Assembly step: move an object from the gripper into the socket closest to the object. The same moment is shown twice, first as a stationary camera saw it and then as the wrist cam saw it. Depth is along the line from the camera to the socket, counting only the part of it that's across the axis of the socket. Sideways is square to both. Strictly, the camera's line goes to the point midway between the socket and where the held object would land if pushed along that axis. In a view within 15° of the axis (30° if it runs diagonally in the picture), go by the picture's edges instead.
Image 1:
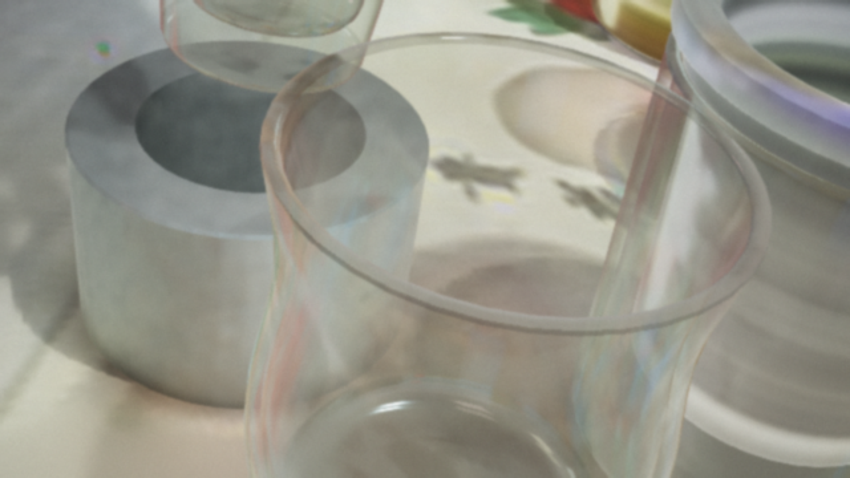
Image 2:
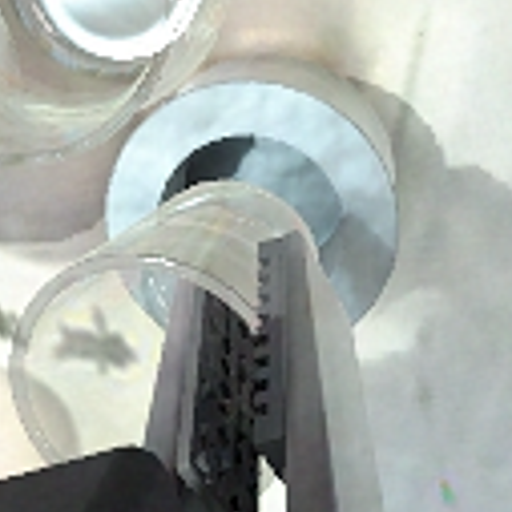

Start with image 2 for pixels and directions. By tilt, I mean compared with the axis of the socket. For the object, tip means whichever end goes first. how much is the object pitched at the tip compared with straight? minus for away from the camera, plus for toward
+4°
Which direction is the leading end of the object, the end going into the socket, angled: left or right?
right
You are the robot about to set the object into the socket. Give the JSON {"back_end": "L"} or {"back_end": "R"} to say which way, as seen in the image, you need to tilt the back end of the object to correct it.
{"back_end": "R"}
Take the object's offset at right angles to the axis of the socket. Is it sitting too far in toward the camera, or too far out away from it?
Too far out away from it
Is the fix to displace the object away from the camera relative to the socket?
No
